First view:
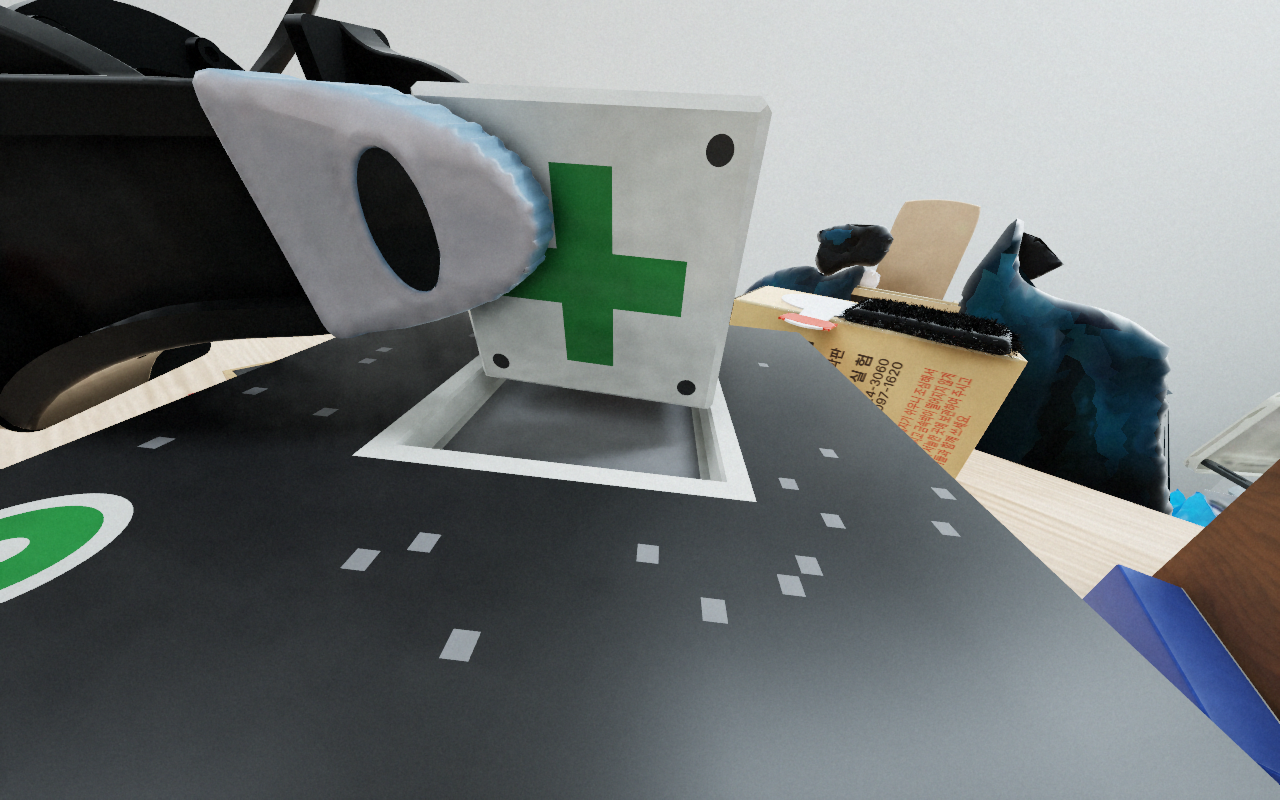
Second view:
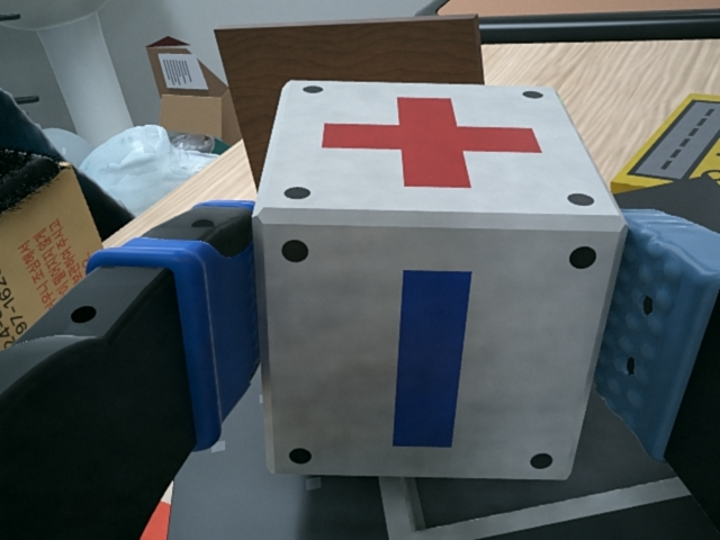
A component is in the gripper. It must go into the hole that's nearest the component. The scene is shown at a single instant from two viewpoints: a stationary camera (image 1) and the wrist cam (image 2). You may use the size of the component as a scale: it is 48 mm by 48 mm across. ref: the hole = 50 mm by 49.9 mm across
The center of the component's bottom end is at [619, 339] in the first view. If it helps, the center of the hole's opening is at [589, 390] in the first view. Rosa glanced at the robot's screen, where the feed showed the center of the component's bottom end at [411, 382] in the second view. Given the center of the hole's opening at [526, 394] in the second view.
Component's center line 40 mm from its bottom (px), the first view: [620, 149]
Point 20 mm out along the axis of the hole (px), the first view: [593, 294]
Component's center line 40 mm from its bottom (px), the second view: [426, 185]
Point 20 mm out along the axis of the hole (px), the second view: [518, 304]
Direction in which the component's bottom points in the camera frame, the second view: [-0.02, 0.84, 0.55]
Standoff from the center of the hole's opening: 5.0 mm
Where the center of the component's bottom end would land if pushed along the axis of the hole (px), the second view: [415, 402]
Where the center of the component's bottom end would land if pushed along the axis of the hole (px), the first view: [618, 358]
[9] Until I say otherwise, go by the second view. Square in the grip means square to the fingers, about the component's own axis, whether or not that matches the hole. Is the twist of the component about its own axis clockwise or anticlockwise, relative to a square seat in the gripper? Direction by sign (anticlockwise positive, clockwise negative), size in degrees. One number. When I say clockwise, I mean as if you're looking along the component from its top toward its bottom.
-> +0.5
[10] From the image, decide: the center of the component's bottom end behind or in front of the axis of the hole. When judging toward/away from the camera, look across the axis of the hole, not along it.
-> Behind
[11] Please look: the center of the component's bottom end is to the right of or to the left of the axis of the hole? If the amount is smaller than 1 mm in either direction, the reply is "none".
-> Left
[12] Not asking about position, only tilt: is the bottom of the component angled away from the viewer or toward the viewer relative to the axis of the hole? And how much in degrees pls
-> Away, 1.0°
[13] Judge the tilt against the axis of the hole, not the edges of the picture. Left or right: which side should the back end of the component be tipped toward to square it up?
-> Left
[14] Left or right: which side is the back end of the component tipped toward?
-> Right
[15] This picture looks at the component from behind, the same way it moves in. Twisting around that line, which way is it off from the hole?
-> Clockwise.
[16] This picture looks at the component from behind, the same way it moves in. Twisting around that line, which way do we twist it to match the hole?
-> Counterclockwise.
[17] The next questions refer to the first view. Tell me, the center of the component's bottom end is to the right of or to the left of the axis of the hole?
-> Right
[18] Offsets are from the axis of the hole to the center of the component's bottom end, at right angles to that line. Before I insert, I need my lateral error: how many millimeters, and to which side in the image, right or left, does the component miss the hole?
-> 6.1 mm, right
